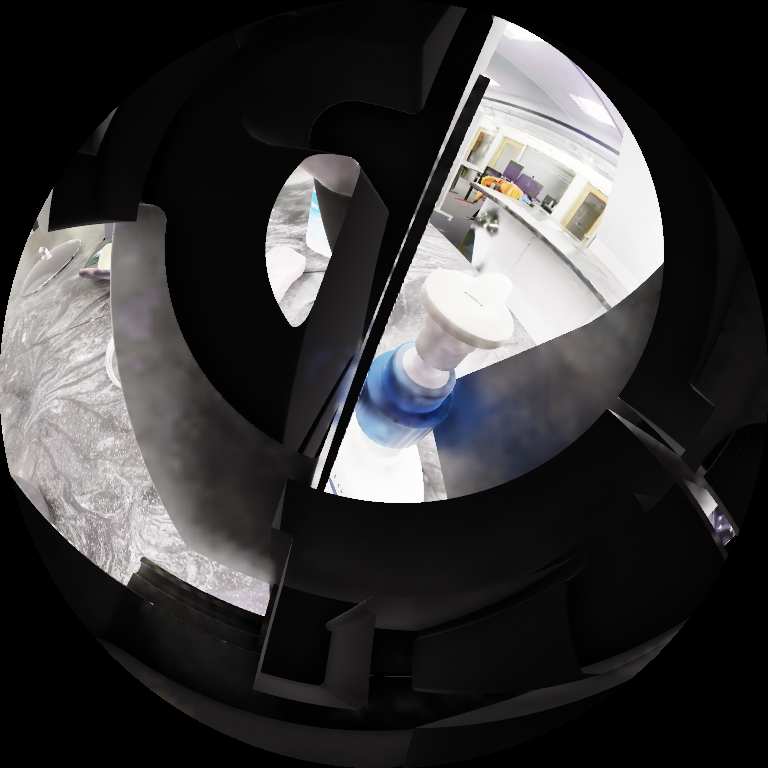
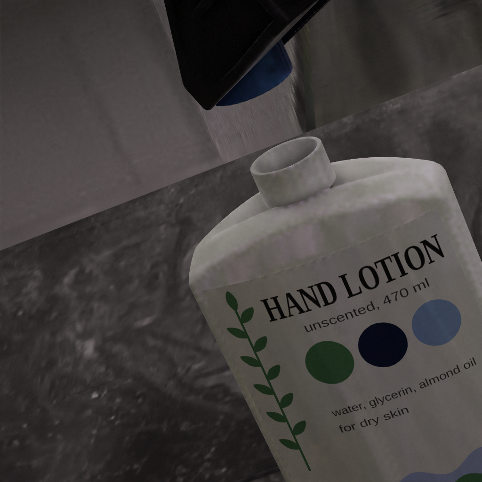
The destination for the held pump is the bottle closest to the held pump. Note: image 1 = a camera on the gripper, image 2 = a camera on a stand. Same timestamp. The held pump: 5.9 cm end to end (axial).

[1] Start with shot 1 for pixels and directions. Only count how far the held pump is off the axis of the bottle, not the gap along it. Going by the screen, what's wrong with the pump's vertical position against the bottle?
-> It's low
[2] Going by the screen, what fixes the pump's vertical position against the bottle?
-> Bring it higher
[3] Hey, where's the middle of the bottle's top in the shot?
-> [386, 434]
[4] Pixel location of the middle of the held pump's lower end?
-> [393, 412]
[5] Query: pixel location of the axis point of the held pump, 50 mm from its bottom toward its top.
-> [457, 322]
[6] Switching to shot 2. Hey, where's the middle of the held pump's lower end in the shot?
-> [252, 85]
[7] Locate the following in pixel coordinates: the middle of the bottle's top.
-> [285, 155]
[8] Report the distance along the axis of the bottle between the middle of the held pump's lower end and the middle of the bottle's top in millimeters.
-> 29.7 mm
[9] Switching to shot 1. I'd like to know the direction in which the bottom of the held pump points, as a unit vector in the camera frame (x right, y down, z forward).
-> [-0.28, 0.52, 0.81]
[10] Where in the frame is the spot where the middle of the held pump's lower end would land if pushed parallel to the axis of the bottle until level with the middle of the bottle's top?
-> [374, 438]
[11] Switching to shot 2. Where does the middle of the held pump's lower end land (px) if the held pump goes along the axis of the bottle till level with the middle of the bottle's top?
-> [285, 162]
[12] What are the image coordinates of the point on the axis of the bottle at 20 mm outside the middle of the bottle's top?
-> [263, 103]
